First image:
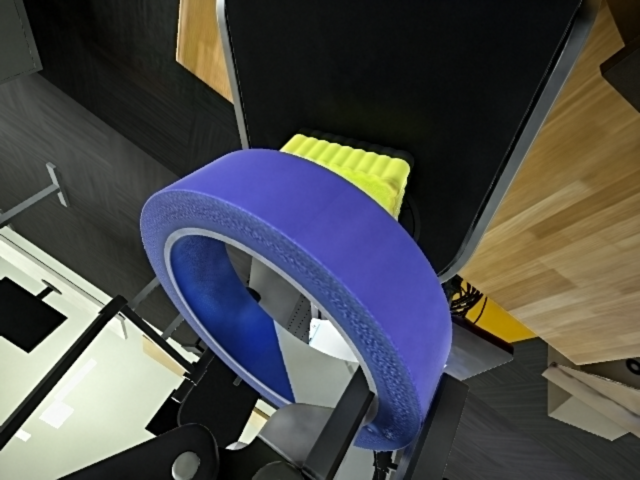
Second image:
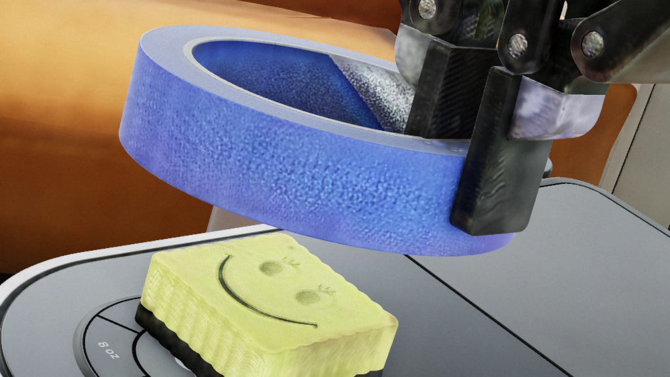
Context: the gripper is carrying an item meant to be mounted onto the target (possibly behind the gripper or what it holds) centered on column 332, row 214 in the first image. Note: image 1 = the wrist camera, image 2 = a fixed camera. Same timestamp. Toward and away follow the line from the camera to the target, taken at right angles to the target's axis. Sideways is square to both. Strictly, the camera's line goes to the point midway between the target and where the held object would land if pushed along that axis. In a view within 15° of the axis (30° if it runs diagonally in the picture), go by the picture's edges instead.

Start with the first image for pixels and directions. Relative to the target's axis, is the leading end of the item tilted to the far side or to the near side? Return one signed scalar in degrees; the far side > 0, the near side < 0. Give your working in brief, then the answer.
If it were straight, the item would be seen about 61° from end-on
It's seen about 59° from end-on
Its tail end leans 61 - 59 = 2° to the near side, so its leading end points to the far side
=> 2

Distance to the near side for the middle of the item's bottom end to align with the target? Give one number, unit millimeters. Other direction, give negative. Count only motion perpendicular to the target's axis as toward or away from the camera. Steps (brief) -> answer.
The first image: leading end at [303, 286], target at [332, 214]
The second image: leading end at [318, 177], target at [276, 288]
Let g be the gap along the axis, d the offset away from the first image's camera, and s the offset to the right in the first image
s ≈ 5.4 mm
In the first image it looks 27.2 mm out along the axis: 0.74 g + 0.67 d - 0.02 s = 27.2
In the second image it looks 29.9 mm out along the axis: 0.88 g - 0.22 d - 0.41 s = 29.9
Solving: g = 36.6 mm, d = 0.4 mm
=> 0.4

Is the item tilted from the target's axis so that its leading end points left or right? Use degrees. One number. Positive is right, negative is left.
8
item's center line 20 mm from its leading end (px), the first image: [267, 327]
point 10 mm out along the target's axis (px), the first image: [322, 229]
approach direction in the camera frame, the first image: [0.43, -0.67, 0.61]
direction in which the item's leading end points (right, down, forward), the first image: [0.54, -0.56, 0.63]
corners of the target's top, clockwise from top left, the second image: [145, 252], [284, 229], [406, 323], [267, 357]
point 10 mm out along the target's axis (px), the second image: [286, 255]
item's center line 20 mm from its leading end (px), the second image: [338, 102]
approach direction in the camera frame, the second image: [-0.27, 0.87, 0.40]
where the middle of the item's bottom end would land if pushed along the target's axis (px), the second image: [281, 299]
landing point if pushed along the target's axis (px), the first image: [342, 222]

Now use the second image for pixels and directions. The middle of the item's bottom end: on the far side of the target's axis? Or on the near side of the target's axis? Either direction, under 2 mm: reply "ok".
near side

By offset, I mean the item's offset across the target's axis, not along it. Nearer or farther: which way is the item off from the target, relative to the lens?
Nearer

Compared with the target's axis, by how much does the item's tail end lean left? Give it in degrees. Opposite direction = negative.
2

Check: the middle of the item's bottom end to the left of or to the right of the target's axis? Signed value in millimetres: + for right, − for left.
2.0
